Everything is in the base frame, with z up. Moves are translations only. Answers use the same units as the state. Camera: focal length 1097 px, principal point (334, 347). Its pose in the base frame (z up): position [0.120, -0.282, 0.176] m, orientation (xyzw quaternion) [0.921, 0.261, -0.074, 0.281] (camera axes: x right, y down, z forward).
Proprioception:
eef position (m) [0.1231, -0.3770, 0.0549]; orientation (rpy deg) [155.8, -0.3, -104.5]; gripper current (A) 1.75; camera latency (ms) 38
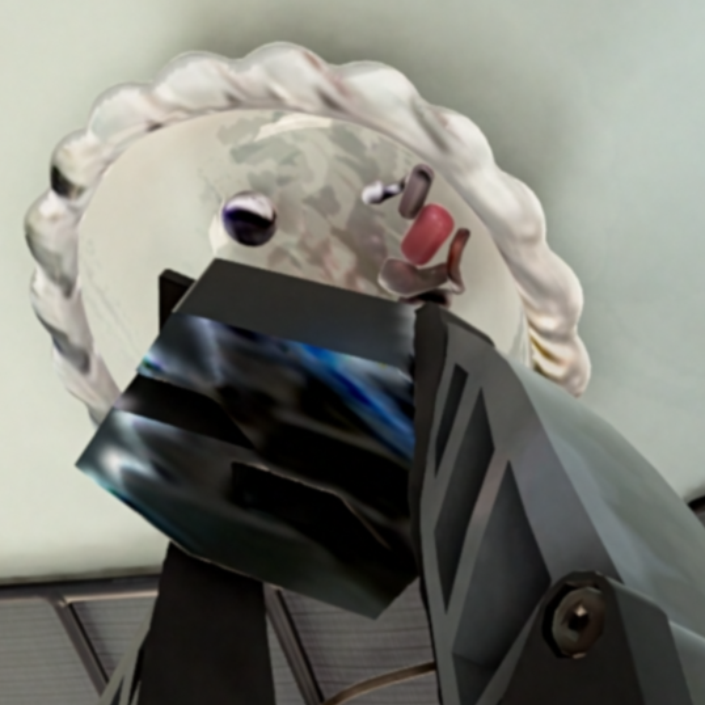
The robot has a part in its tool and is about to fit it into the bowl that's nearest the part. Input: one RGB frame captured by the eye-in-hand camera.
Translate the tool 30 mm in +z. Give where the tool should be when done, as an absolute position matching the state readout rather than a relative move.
[0.1231, -0.3770, 0.0849]
